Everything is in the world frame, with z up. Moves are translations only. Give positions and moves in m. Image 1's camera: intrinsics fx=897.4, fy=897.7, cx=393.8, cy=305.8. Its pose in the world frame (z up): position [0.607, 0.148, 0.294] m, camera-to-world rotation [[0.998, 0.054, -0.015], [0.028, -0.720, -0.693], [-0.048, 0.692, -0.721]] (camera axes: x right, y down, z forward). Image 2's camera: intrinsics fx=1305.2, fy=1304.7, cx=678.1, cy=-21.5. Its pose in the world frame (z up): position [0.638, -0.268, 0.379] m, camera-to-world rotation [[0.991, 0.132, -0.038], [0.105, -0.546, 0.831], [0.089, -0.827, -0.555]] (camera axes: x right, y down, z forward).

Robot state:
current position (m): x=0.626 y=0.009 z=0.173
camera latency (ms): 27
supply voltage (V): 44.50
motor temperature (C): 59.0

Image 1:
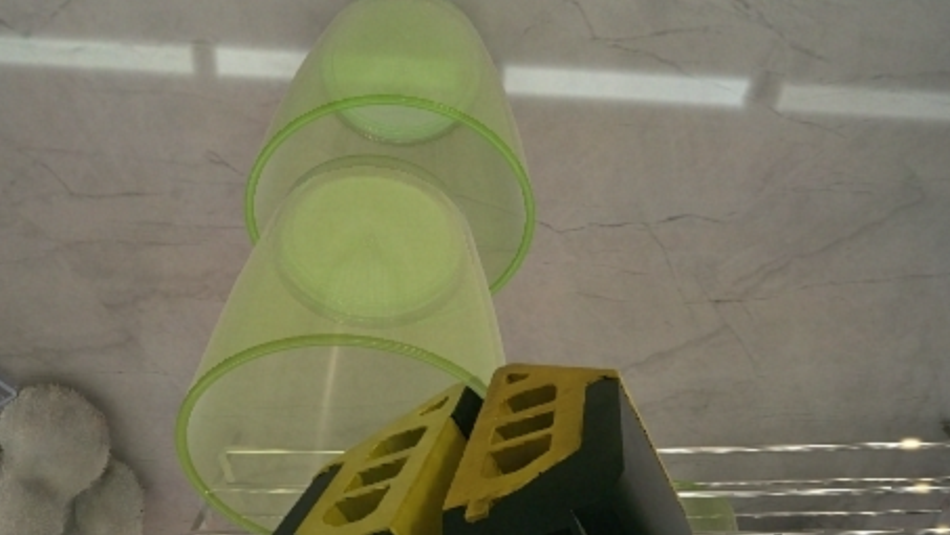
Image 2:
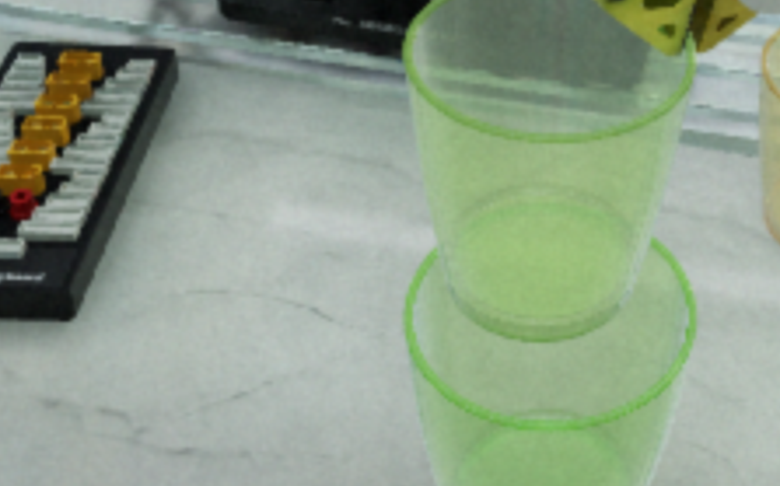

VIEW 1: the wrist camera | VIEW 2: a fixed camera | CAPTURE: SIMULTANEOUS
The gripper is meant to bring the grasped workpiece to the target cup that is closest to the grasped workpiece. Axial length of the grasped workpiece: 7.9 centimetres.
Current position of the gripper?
x=0.626 y=0.009 z=0.173
